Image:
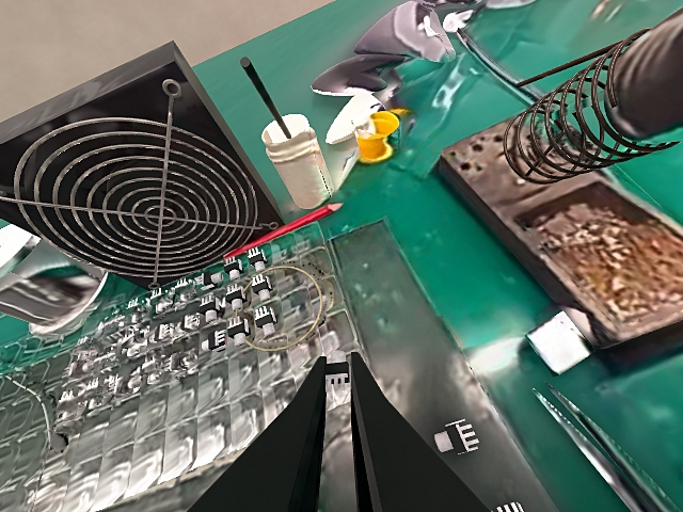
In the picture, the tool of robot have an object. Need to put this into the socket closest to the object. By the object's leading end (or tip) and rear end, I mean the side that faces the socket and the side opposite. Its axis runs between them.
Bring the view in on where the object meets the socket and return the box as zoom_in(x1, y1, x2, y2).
zoom_in(280, 340, 430, 490)
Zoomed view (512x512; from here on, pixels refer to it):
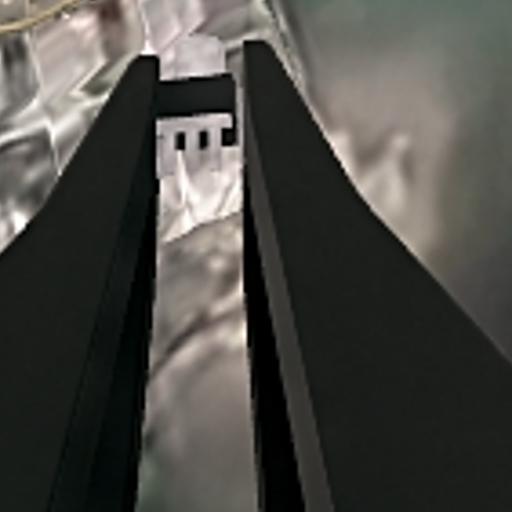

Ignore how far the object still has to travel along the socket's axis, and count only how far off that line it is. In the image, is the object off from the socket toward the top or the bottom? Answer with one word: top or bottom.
bottom

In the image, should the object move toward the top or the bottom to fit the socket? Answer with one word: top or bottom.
top

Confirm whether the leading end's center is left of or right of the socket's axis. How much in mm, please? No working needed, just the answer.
Right, 2.3 mm

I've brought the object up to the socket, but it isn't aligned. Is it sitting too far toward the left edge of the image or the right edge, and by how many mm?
The right edge, 2.3 mm

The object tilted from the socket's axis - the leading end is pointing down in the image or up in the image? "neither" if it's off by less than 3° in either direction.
Down

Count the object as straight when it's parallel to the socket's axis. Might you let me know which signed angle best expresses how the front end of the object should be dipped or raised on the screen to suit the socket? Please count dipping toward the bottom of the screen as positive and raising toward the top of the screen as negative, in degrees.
-13°
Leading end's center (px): [209, 128]
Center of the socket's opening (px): [235, 109]
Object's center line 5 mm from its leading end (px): [200, 112]
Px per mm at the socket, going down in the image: 7.2
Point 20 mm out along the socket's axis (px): [201, 85]
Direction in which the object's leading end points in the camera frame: [0.21, 0.70, 0.68]
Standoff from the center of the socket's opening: 25.3 mm
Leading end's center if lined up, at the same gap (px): [191, 77]
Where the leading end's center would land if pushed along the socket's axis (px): [251, 153]
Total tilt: 13°
